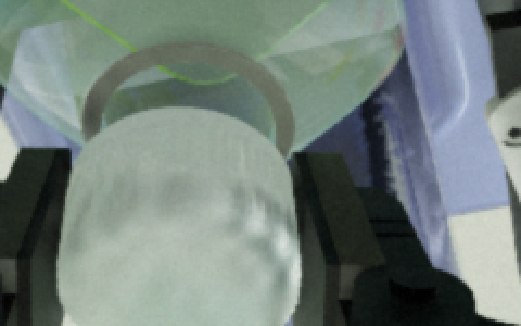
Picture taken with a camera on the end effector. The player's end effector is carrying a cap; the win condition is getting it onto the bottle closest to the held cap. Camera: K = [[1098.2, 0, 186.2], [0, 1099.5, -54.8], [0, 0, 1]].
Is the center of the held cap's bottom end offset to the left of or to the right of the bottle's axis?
Left
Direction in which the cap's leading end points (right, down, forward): [0.01, -0.50, 0.86]
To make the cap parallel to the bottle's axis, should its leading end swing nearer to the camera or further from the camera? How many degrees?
Nearer, 3 deg
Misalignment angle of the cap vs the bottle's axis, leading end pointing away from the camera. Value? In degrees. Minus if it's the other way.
3
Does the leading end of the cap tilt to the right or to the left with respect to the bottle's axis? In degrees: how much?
Left, 1 deg
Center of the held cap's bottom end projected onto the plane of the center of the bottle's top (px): (183, 139)
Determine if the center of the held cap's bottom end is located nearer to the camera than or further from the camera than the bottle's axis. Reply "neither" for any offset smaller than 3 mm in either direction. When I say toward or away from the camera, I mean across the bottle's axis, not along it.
neither
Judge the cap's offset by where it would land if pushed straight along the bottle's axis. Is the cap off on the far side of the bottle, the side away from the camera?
Yes
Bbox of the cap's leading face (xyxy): [68, 105, 293, 275]
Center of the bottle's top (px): (188, 130)
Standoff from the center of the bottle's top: 11.3 mm
